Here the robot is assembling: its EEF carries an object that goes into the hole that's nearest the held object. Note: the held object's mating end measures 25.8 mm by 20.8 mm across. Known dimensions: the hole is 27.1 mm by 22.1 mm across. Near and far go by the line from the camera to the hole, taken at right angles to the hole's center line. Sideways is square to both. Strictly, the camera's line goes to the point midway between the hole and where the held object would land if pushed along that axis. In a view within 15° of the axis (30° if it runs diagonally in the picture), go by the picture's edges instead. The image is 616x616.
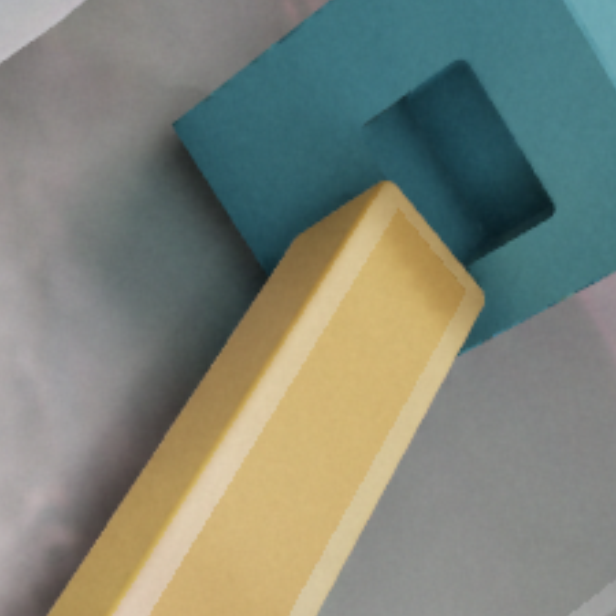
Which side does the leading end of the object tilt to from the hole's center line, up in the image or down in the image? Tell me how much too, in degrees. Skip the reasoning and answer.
up, 13°
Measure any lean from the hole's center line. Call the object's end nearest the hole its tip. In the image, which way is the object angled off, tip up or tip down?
Tip up
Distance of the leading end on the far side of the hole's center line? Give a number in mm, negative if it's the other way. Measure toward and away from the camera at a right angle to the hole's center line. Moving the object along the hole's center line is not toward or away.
16.6
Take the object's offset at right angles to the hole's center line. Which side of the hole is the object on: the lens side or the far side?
the far side
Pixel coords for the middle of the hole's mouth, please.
(455, 170)
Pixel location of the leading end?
(392, 263)
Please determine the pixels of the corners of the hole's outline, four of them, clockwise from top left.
(355, 129), (463, 54), (559, 212), (447, 277)
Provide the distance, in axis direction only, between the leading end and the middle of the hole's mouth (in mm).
3.2 mm
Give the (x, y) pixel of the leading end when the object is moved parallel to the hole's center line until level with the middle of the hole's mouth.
(402, 255)
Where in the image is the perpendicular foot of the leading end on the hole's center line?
(445, 177)
